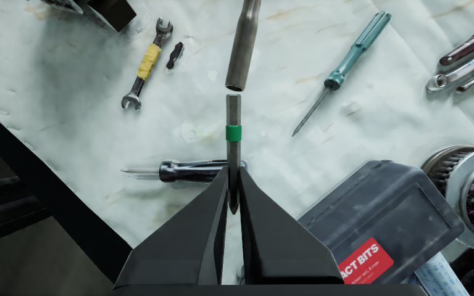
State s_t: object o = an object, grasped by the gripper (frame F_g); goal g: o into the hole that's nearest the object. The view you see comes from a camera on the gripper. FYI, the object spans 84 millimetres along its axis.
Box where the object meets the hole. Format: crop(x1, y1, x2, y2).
crop(170, 60, 270, 160)
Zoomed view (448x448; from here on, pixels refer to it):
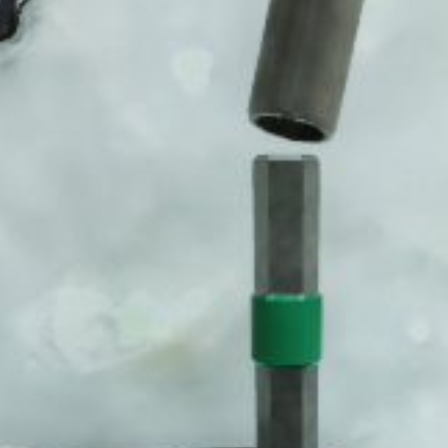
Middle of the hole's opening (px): (290, 129)
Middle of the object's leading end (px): (286, 155)
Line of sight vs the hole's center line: 75°
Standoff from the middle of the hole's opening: 3.5 mm
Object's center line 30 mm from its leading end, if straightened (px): (241, 371)
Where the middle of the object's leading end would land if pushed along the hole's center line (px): (291, 129)
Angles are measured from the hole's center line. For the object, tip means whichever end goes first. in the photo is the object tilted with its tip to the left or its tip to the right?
left
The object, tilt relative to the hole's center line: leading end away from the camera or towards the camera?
Towards
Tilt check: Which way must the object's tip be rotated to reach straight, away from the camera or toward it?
The tip must be rotated 10° away from the camera.
